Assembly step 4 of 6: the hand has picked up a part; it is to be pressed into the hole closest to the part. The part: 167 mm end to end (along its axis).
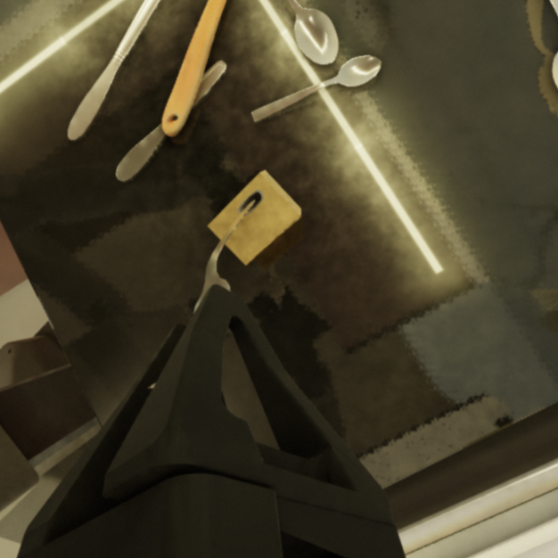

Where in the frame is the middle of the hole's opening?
(250, 203)
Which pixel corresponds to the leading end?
(250, 203)
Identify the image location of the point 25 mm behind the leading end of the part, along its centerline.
(243, 215)
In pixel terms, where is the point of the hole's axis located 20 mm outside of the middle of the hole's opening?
(246, 207)
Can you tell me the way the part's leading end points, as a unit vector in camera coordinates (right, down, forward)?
[0.18, -0.45, 0.87]
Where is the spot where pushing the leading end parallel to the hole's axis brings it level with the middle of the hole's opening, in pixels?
(250, 203)
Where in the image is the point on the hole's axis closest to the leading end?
(250, 203)
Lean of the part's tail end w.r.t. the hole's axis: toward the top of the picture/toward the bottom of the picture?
Down
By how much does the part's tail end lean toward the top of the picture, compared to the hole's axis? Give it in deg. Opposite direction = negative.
-9
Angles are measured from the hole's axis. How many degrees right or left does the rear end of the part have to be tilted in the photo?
2° right.
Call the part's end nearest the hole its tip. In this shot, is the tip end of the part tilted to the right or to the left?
It's tilted to the right.
